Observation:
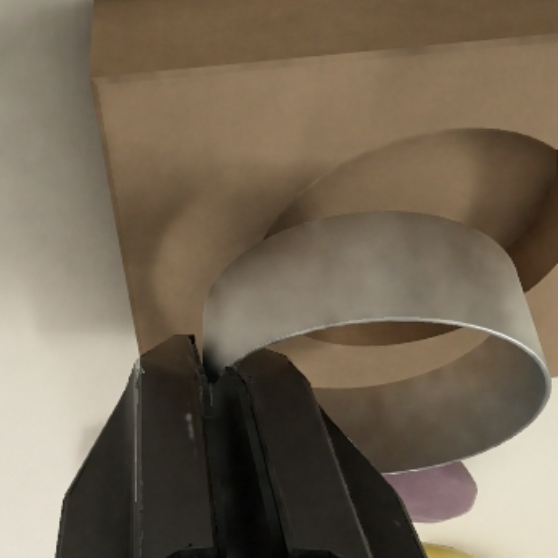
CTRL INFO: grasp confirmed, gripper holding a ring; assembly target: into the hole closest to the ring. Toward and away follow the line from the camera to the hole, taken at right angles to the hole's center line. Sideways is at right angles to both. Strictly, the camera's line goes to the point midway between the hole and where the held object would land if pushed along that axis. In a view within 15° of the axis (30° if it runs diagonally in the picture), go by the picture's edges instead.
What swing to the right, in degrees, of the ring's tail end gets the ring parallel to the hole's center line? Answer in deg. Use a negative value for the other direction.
5
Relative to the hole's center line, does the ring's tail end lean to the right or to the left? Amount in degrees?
left, 5 degrees
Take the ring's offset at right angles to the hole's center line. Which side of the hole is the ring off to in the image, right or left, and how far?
Left, 11.0 mm
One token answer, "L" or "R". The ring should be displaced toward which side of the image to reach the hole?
R
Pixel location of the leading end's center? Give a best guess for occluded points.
(352, 316)
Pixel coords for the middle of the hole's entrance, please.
(410, 257)
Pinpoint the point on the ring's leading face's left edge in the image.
(212, 344)
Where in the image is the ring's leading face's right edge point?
(518, 282)
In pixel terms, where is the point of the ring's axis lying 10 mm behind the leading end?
(359, 369)
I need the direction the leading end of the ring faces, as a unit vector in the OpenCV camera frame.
[0.07, -0.82, 0.57]
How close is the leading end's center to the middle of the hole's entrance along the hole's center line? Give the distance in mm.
8.9 mm
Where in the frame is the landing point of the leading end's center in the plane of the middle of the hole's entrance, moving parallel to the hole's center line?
(341, 274)
